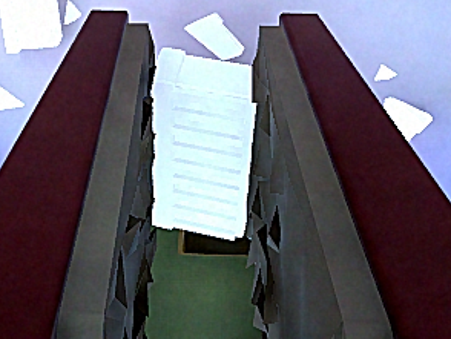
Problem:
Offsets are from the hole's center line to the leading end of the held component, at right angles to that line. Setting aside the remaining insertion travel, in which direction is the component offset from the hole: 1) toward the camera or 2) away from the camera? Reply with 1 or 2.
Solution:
1
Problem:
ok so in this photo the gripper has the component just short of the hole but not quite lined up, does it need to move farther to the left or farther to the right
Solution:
farther to the right
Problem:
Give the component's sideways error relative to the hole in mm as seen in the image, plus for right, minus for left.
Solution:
-3 mm
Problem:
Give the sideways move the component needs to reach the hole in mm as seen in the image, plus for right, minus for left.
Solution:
+3 mm
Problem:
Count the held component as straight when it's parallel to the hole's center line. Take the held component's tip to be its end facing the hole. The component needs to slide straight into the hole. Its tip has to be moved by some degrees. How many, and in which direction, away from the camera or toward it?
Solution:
18.7 degrees, toward the camera.
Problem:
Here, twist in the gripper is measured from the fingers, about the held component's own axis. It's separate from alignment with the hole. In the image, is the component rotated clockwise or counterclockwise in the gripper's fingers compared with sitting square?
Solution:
clockwise
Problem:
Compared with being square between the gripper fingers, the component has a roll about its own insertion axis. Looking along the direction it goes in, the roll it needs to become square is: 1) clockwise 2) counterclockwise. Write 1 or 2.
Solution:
2
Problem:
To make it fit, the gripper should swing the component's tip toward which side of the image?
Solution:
Right
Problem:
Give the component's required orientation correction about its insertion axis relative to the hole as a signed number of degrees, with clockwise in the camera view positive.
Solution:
-11.2°
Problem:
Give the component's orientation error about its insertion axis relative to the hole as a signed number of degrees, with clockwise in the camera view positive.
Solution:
11.2°
